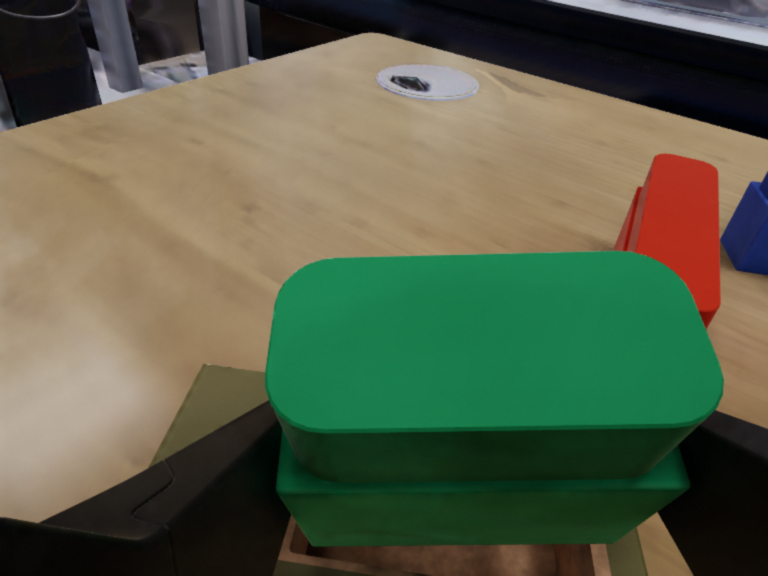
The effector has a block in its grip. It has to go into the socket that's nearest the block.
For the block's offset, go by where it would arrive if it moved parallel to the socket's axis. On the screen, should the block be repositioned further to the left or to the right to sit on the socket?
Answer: It should be repositioned further to the left.
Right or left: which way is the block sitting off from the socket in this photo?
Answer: right
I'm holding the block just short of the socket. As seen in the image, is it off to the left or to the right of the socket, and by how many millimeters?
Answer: To the right, 0.9 mm
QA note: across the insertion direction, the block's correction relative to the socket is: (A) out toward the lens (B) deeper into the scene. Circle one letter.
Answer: B
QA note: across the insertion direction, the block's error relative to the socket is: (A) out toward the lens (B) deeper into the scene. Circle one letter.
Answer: A
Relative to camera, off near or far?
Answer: Near
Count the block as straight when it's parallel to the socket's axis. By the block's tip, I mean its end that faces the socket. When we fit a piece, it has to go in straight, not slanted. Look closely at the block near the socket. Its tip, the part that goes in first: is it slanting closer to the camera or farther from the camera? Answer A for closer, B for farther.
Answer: B
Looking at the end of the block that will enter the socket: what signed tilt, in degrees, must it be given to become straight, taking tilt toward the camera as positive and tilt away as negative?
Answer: 16°
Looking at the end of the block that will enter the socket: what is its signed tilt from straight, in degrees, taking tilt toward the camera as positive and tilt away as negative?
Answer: -16°
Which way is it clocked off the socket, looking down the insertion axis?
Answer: Counterclockwise
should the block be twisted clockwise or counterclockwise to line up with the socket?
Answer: clockwise
